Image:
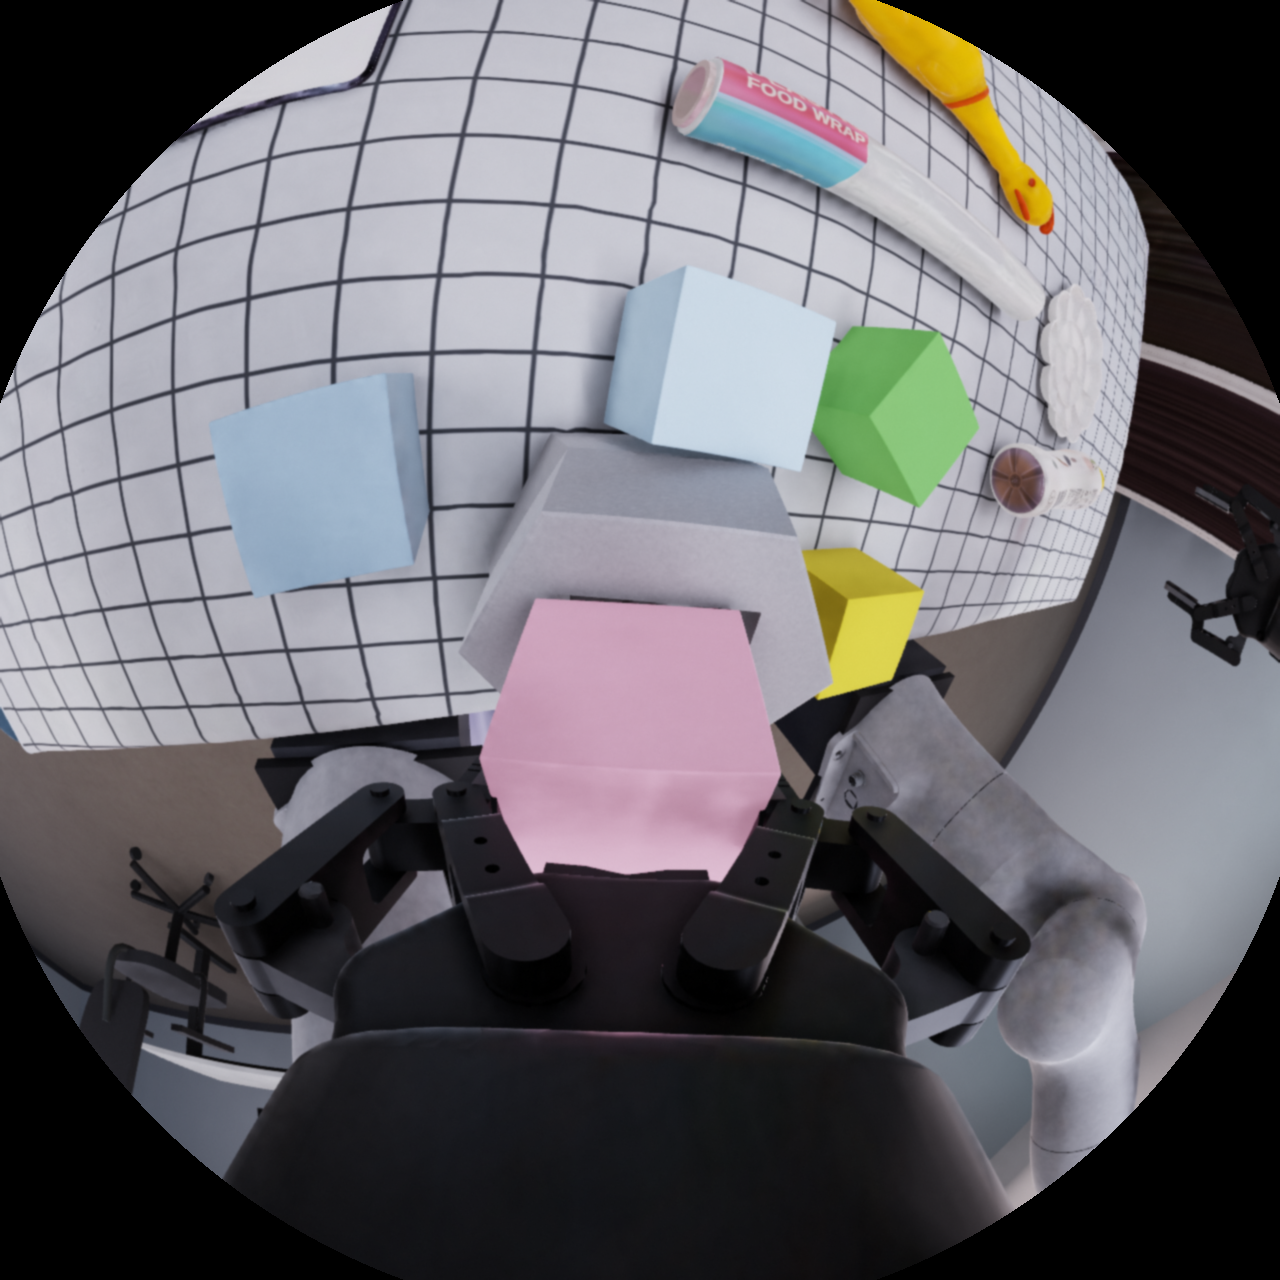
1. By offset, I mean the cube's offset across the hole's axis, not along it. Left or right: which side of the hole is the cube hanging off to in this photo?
left

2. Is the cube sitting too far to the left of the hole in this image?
Yes

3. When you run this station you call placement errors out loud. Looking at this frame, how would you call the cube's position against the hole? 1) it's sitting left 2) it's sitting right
1

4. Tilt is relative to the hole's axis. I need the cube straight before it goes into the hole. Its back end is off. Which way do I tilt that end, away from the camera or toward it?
Away from the camera.

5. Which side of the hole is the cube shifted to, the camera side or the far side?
The camera side, 5 mm.

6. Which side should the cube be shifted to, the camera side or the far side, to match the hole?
The far side, 5 mm.

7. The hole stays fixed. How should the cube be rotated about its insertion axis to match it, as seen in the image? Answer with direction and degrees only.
clockwise 1.8 degrees

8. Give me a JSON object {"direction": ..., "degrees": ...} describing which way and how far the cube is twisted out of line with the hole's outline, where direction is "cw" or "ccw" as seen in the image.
{"direction": "ccw", "degrees": 1.8}
